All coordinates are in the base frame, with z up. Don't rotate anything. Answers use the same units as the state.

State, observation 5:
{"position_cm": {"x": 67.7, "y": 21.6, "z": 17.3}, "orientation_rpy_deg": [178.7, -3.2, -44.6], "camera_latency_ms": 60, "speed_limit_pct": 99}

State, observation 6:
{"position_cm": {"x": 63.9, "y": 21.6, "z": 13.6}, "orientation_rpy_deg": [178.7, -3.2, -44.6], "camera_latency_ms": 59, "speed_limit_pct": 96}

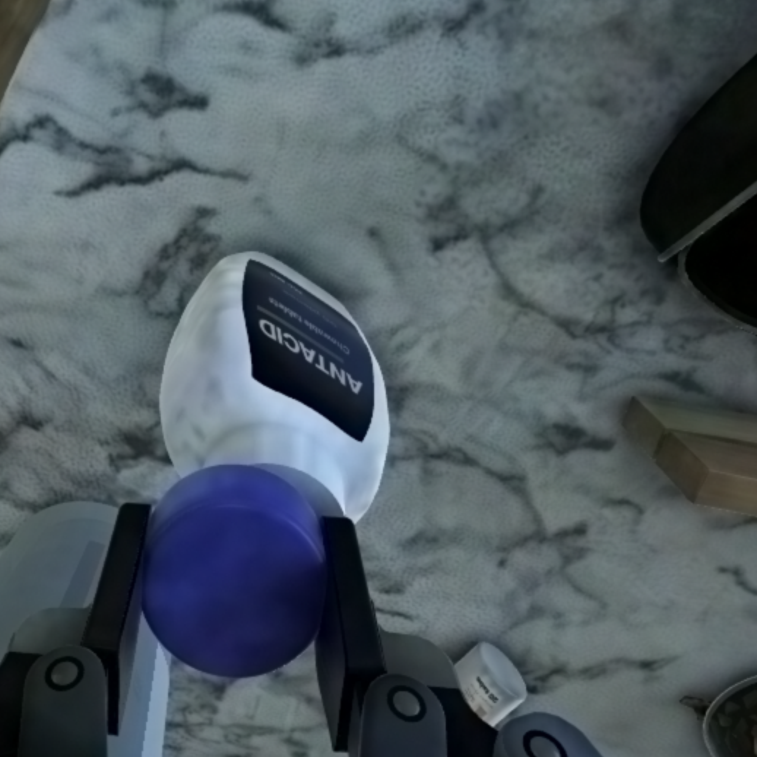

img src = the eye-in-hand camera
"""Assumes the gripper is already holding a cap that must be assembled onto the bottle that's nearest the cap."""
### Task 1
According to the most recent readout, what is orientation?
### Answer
[178.7, -3.2, -44.6]
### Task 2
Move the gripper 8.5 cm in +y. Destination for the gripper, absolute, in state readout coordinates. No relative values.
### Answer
{"x": 63.9, "y": 30.1, "z": 13.6}
